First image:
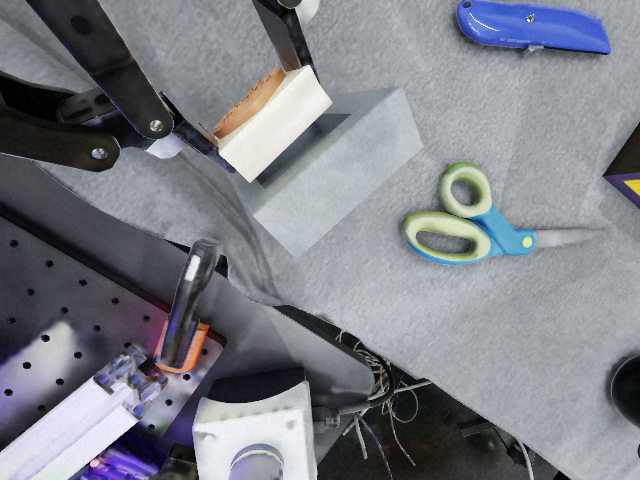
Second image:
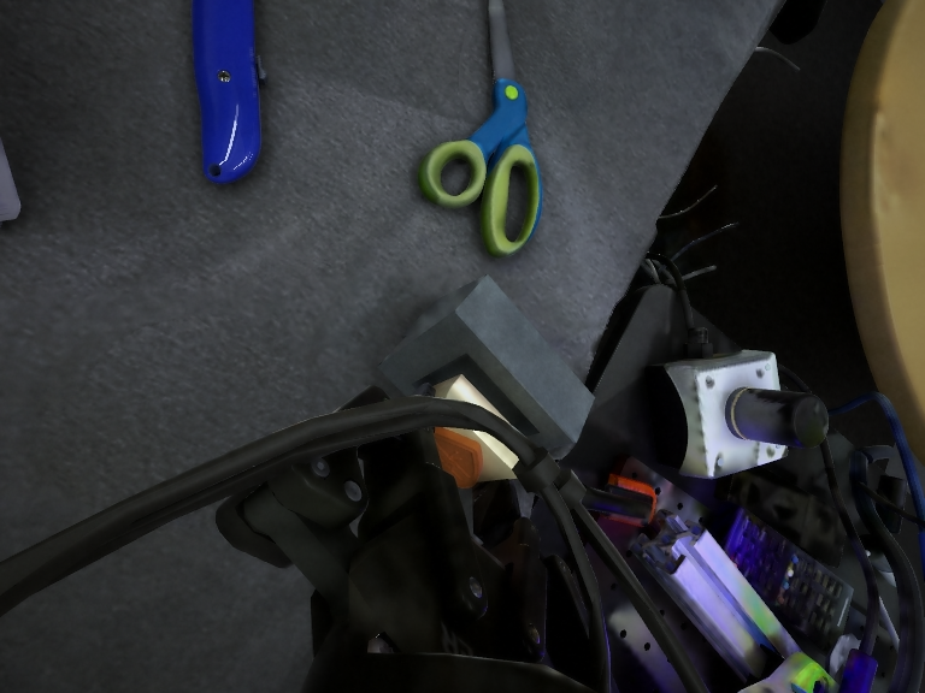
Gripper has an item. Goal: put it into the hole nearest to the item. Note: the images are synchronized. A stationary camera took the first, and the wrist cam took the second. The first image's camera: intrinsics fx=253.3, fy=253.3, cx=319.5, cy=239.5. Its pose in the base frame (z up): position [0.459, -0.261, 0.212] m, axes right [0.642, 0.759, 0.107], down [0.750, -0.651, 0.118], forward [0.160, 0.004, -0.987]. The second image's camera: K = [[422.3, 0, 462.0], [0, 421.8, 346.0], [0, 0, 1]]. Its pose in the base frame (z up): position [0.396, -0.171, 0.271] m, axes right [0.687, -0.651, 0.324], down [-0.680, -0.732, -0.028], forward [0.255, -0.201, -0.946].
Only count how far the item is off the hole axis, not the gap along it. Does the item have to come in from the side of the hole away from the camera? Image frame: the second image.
Yes
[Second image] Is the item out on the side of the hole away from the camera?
Yes
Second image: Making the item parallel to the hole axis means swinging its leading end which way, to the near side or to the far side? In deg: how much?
0°
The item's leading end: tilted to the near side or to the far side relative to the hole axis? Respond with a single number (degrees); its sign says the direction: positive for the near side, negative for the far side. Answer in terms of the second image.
0
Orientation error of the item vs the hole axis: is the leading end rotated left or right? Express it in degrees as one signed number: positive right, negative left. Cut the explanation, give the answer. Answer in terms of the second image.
-4
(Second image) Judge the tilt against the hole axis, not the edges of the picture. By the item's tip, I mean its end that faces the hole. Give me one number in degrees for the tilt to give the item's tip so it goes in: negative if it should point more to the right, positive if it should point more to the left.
-4°
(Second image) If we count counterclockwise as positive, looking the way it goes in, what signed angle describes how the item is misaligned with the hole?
-3°
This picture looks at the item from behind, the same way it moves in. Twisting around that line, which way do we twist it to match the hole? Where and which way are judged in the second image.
Counterclockwise.
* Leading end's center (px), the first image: (278, 136)
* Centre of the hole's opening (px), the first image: (291, 145)
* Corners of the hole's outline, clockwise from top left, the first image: (246, 168), (310, 113), (352, 113), (265, 189)
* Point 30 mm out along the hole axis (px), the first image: (252, 91)
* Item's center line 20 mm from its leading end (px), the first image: (250, 102)
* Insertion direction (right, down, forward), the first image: [0.53, 0.62, 0.57]
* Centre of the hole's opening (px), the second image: (471, 406)
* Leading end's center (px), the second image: (464, 421)
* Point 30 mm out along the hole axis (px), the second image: (440, 452)
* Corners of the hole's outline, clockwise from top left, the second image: (411, 384), (466, 352), (540, 432), (475, 450)
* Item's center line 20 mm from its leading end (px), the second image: (446, 453)
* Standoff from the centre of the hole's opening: 7 mm
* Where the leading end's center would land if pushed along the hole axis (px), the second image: (471, 411)
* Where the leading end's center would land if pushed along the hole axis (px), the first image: (286, 147)
